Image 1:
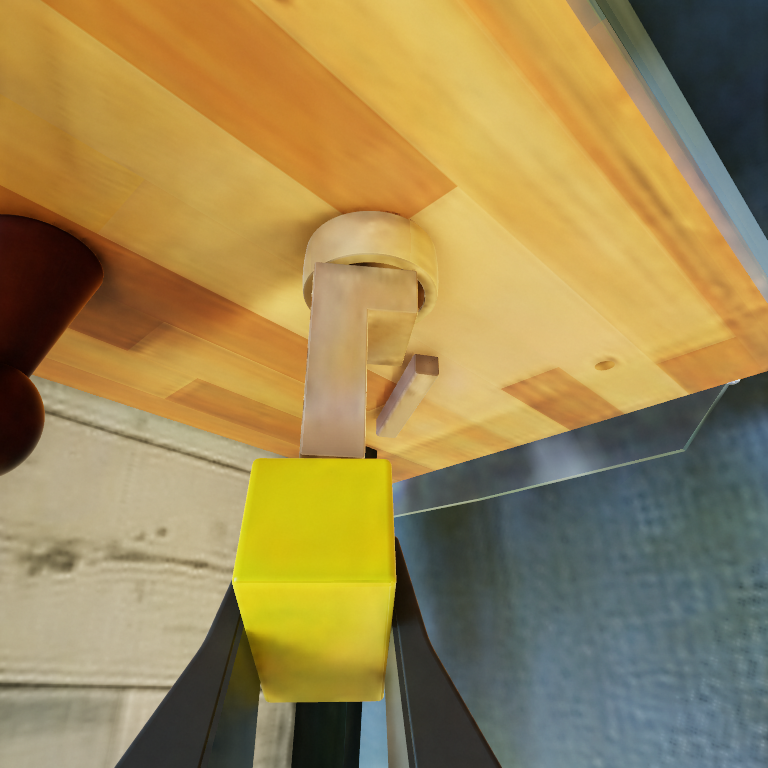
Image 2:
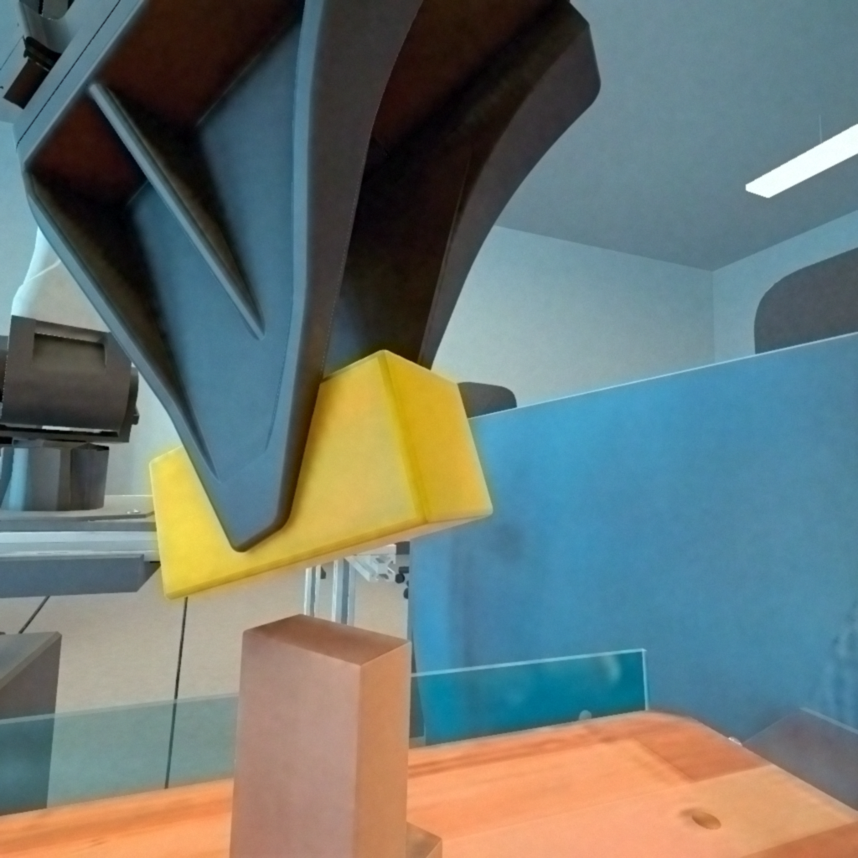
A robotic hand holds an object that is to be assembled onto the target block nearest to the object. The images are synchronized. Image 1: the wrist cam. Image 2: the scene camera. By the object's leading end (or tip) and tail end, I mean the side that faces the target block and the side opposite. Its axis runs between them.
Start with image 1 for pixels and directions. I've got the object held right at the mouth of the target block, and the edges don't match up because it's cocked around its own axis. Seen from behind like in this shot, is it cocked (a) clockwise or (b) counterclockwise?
b
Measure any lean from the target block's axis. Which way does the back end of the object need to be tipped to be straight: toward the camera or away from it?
The back end needs to be tipped away from the camera.
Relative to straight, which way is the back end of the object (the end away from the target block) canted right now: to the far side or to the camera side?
Camera side
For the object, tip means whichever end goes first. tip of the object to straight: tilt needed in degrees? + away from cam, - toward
-18.5°
